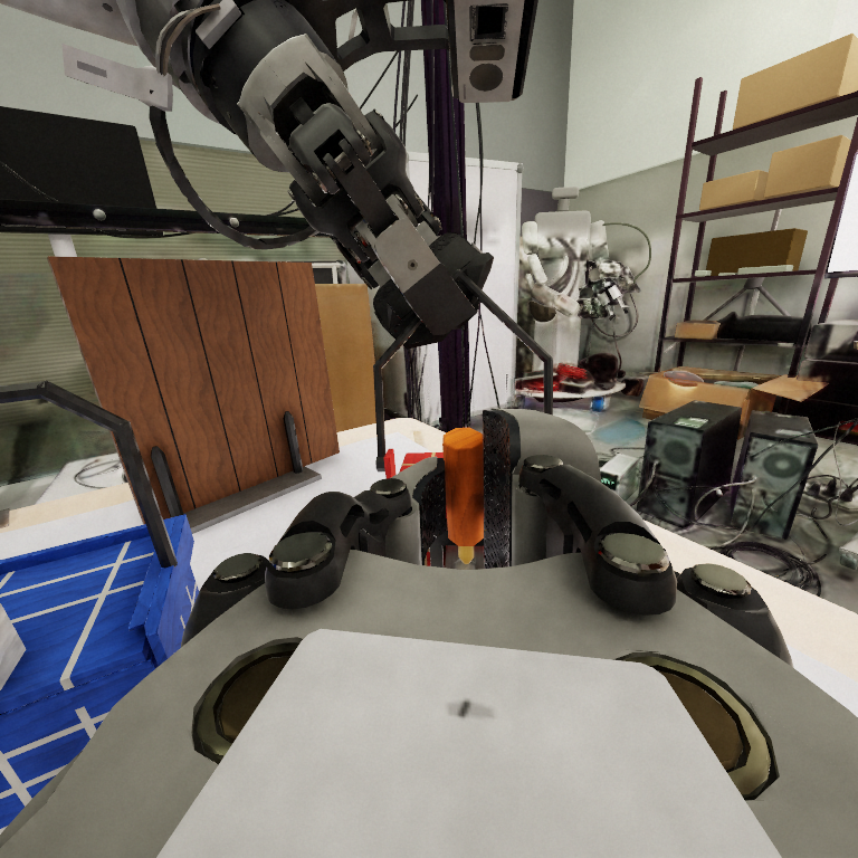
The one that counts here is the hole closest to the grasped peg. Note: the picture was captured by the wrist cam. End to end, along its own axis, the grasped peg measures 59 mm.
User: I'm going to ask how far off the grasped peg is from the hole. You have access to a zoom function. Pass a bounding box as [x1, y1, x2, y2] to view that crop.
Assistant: [390, 460, 510, 580]
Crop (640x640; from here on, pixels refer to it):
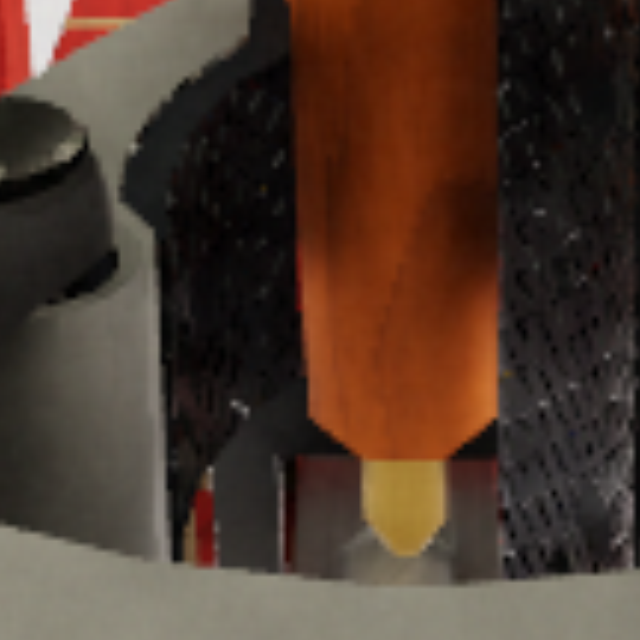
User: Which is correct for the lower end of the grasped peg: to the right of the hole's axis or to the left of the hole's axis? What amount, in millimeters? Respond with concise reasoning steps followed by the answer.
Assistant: Lower end at (406,540), hole at (396,567)
Gap along the axis ≈ 2.0 mm
Pushed straight in, it lands at (406,562)
Its miss has a component of 10.4 px to the right
Scale that way ≈ 13.29 px/mm
Offset = 10.4 / 13.29 = 0.8 mm
Answer: right, 0.8 mm
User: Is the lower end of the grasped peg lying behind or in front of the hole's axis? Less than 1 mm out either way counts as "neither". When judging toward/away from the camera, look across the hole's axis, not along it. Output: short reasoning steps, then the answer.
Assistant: Lower end at (406,540), hole at (396,567)
Gap along the axis ≈ 2.0 mm
Pushed straight in, it lands at (406,562)
Its miss has a component of 4.7 px away from the viewer
Scale that way ≈ 9.05 px/mm
Offset = 4.7 / 9.05 = 0.5 mm
Answer: neither
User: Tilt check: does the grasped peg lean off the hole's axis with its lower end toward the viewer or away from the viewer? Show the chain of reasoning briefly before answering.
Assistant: Lower end at (406,540)
30 mm back along its center line: (397,239)
If it were straight, that would be at (395,185)
The difference has a component of 45.6 px toward the viewer
At about 7.5 px/mm, that's 45.6 / 7.5 = 6.1 mm
Its upper end leans asin(6.1 / 30) = 12° that way, so its lower end points away from the viewer
Answer: away
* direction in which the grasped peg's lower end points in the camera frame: [0.07, 0.85, 0.51]
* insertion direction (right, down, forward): [0.06, 0.94, 0.33]
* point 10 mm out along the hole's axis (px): (392,454)
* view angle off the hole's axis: 50 deg
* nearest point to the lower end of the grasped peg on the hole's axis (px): (395,545)
